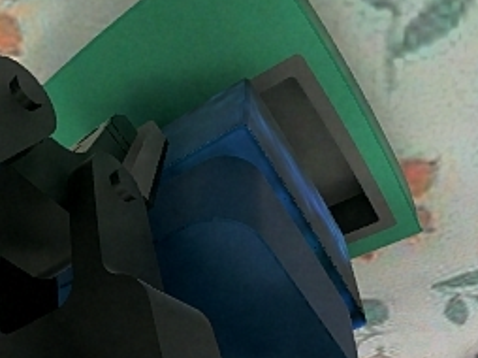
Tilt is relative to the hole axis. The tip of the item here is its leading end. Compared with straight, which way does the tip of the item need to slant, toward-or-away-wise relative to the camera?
Toward the camera

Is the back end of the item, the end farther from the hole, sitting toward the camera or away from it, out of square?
Toward the camera

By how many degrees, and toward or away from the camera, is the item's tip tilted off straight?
10 degrees, away from the camera.

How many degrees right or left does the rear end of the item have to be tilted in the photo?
3° left.

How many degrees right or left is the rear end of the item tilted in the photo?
3° right.

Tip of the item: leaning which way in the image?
Left

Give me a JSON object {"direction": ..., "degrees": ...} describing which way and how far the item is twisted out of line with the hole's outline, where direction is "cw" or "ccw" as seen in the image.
{"direction": "cw", "degrees": 2}

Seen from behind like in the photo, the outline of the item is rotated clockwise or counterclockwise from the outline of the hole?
clockwise

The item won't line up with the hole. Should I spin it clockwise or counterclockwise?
Spin it 2° counterclockwise.

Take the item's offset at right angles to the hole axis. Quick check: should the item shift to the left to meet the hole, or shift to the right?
It should shift to the right.

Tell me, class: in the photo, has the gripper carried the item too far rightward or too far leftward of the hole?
It has carried it too far leftward.
